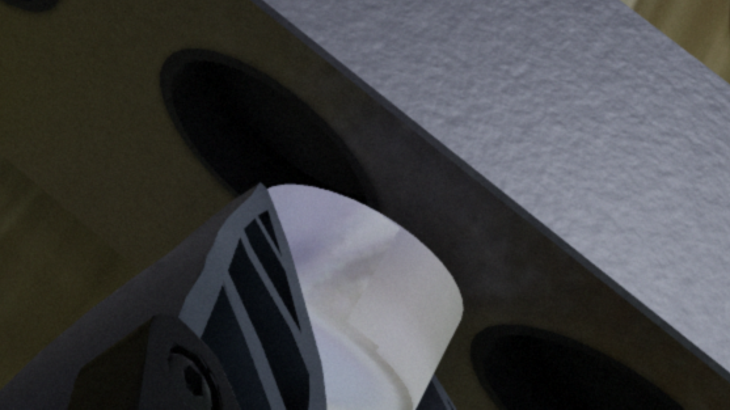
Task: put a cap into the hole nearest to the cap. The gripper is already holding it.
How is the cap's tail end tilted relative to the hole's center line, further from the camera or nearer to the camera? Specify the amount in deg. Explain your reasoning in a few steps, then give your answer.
Leading end at (356,258)
10 mm back along its center line: (315,328)
If it were straight, that would be at (306,322)
The difference has a component of 1.3 px nearer to the camera
At about 3.06 px/mm, that's 1.3 / 3.06 = 0.4 mm
Its tail end leans asin(0.4 / 10) = 2° that way, so its leading end points further from the camera
Answer: nearer, 2°

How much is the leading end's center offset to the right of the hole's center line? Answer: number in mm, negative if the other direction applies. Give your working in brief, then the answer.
Leading end at (356,258), hole at (266,155)
Gap along the axis ≈ 5.6 mm
Pushed straight in, it lands at (383,224)
Its miss has a component of 133.8 px to the right
Scale that way ≈ 8.21 px/mm
Offset = 133.8 / 8.21 = 16.3 mm
Answer: +16.3

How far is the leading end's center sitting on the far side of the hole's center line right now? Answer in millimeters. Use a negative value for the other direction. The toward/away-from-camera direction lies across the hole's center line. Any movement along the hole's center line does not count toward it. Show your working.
Leading end at (356,258), hole at (266,155)
Gap along the axis ≈ 5.6 mm
Pushed straight in, it lands at (383,224)
Its miss has a component of 22.1 px nearer to the camera
Scale that way ≈ 3.51 px/mm
Offset = 22.1 / 3.51 = 6.3 mm
Answer: -6.3

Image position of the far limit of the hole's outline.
(240,195)

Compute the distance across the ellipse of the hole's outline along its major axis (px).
248 px

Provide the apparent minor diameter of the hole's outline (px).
104 px

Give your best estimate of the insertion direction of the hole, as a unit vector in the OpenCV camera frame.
[0.60, -0.67, 0.44]

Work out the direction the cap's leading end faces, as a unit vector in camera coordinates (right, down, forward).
[0.49, -0.72, 0.49]
